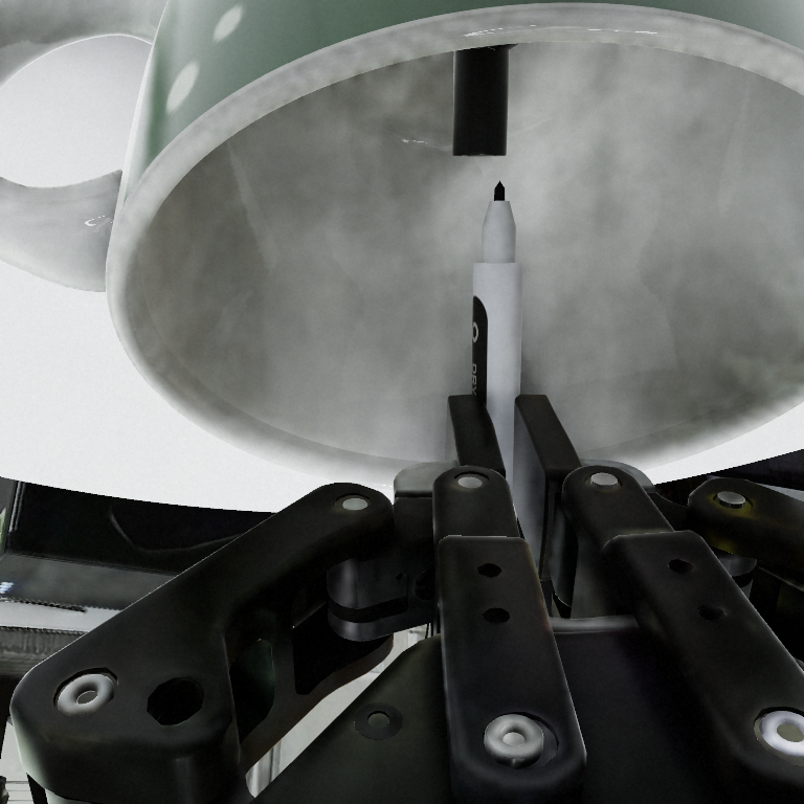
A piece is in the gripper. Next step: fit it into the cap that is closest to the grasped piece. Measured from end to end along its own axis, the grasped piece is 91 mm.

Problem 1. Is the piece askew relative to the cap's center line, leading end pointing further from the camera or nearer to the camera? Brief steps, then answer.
If it were straight, the piece would be seen about 91° from end-on
It's seen about 86° from end-on
Its back end leans 91 - 86 = 5° nearer to the camera, so its leading end points further from the camera
=> further
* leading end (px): [499, 180]
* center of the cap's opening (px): [479, 156]
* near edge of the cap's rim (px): [479, 155]
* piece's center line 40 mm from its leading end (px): [495, 380]
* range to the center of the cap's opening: 16.3 cm
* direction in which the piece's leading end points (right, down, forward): [0.00, -0.98, -0.19]
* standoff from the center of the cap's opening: 4.5 mm
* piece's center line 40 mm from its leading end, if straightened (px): [493, 377]
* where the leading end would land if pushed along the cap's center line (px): [500, 156]
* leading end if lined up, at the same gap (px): [478, 180]
